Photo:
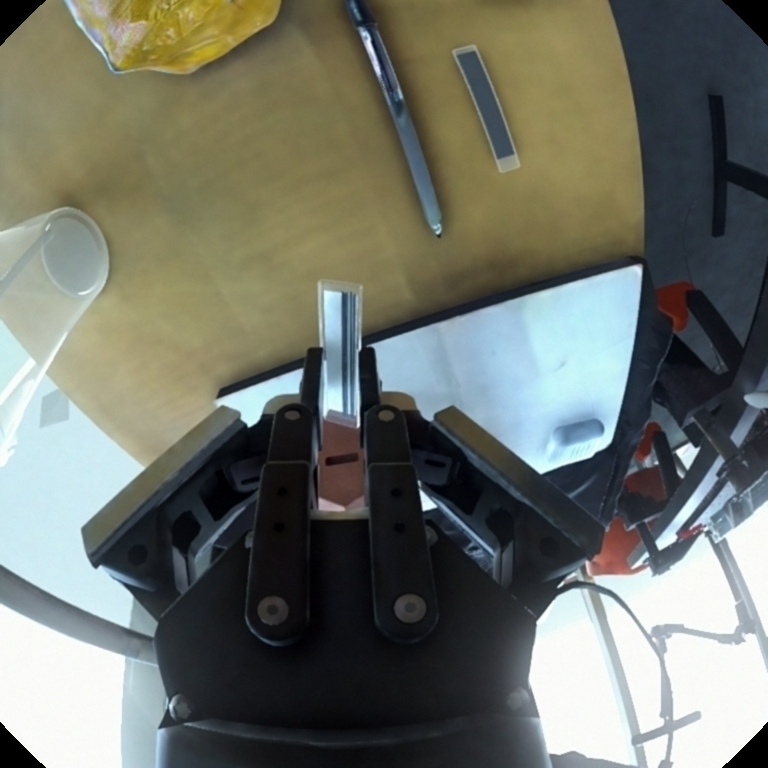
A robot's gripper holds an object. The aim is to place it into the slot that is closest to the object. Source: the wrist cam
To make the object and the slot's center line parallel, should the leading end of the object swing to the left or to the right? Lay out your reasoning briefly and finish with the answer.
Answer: Leading end at (341, 422)
50 mm back along its center line: (339, 324)
If it were straight, that would be at (313, 332)
The difference has a component of 28.1 px to the right
At about 2.68 px/mm, that's 28.1 / 2.68 = 10.5 mm
Its rear end leans asin(10.5 / 50) = 12° that way, so its leading end points to the left
So: Right
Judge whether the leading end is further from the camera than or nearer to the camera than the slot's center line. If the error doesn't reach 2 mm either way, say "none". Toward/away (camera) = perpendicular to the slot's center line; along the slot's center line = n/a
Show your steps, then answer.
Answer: Leading end at (341, 422), slot at (341, 459)
Gap along the axis ≈ 33.3 mm
Pushed straight in, it lands at (356, 463)
Its miss has a component of 8.8 px nearer to the camera
Scale that way ≈ 1.48 px/mm
Offset = 8.8 / 1.48 = 5.9 mm
So: Nearer
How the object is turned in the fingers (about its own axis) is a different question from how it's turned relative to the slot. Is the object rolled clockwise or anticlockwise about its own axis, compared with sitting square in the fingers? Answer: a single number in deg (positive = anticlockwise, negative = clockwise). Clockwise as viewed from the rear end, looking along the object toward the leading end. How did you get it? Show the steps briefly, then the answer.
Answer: Across its leading end, its midline runs from (325, 417) to (358, 426)
Square in the fingers, that would run from (324, 422) to (359, 422)
So it's rolled about 23° clockwise
So: -23
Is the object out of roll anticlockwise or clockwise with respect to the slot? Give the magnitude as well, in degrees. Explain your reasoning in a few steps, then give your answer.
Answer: Across its leading end, its midline runs from (325, 417) to (358, 426)
Matched to the slot, that would run from (324, 422) to (359, 421)
So it's rolled about 24° clockwise
So: 24° clockwise
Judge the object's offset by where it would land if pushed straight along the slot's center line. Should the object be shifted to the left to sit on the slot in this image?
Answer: Yes
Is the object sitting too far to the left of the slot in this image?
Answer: No
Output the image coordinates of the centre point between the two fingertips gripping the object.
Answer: (340, 368)
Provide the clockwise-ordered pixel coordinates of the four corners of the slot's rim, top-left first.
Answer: (325, 457), (358, 452), (358, 461), (325, 466)
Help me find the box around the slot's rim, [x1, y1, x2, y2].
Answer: [325, 452, 358, 466]
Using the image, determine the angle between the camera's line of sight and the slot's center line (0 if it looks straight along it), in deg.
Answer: 38
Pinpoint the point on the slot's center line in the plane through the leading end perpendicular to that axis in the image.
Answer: (326, 418)
